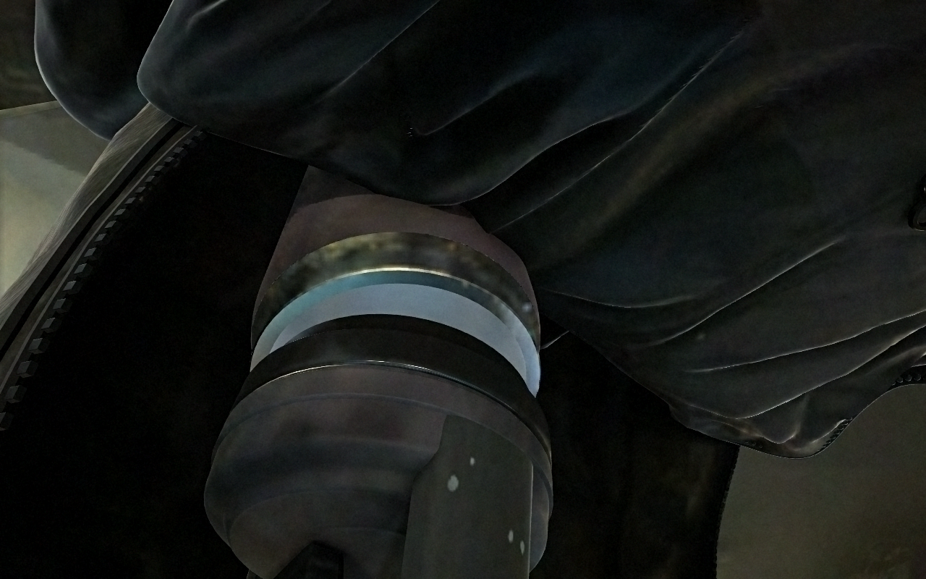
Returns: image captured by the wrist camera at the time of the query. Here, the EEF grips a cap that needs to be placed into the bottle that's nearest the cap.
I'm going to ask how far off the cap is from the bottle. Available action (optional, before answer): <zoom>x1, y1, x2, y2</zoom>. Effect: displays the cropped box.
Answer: <zoom>70, 49, 600, 579</zoom>
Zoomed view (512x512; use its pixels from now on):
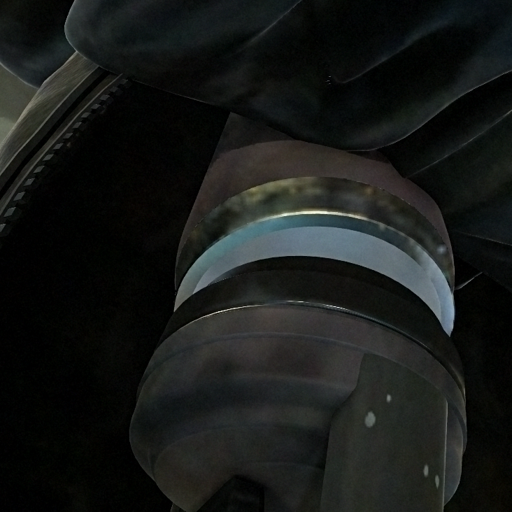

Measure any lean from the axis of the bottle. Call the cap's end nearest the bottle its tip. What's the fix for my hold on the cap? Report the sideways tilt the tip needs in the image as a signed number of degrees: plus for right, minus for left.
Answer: -8°

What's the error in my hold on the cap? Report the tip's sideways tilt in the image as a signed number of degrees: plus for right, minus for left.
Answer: 8°
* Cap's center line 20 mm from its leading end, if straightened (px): [317, 412]

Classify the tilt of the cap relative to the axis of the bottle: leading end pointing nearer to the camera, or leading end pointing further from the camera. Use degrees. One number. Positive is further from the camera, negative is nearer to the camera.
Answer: -6
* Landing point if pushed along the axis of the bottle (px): [319, 330]
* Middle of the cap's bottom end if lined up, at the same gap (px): [317, 347]
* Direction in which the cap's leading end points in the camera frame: [0.07, -0.65, 0.76]
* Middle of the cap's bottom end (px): [318, 349]

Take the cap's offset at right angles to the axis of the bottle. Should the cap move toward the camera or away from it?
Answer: toward
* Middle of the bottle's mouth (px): [317, 328]
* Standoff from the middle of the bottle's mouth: 7.0 mm
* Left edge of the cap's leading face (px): [191, 335]
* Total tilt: 10°
